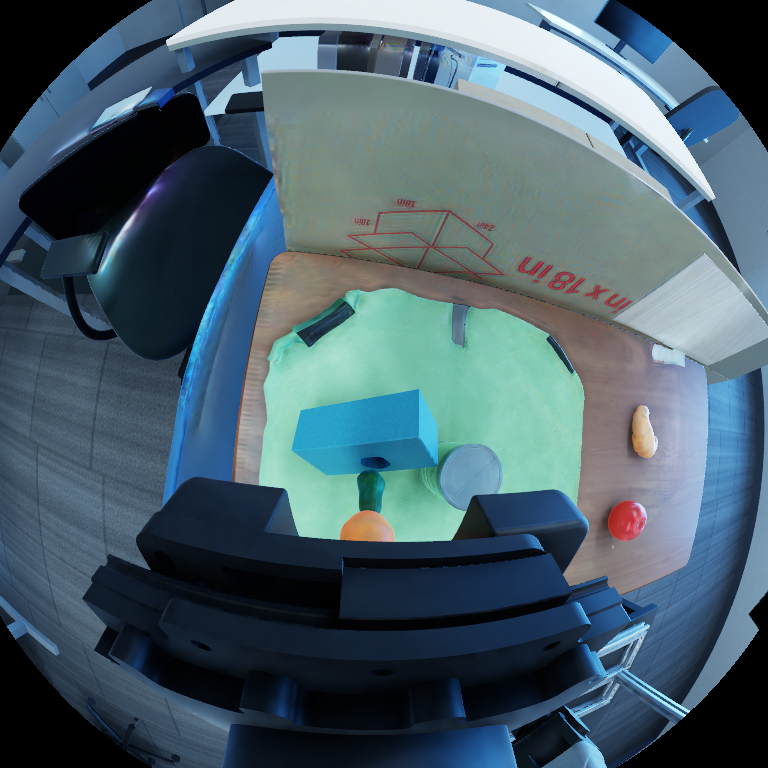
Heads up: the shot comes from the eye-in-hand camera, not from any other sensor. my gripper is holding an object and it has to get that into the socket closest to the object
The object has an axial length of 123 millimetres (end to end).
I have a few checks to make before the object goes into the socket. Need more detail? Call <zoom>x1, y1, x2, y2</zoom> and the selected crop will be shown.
<zoom>290, 420, 450, 580</zoom>
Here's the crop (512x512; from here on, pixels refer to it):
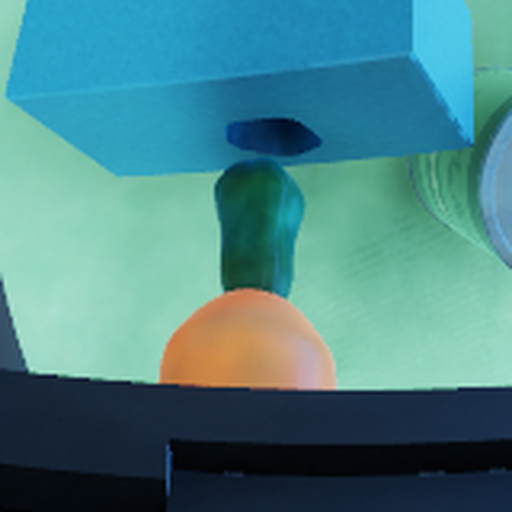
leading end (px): (259, 171)
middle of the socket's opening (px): (273, 137)
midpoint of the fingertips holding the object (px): (239, 417)
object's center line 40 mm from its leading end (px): (249, 351)
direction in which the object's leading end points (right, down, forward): [0.01, -0.57, 0.82]
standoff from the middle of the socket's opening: 4.7 mm
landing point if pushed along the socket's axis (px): (261, 148)

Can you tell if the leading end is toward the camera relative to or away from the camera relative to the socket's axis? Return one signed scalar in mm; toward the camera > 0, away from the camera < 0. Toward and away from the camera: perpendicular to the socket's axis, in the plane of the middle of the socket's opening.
-6.4

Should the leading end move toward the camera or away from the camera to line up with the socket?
toward

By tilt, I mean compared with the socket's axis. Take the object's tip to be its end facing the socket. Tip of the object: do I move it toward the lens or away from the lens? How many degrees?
Toward the lens, 18°

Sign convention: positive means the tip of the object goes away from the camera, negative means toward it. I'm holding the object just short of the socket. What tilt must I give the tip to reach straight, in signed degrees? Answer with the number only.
-18

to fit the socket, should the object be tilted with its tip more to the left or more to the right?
right

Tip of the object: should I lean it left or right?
Right.
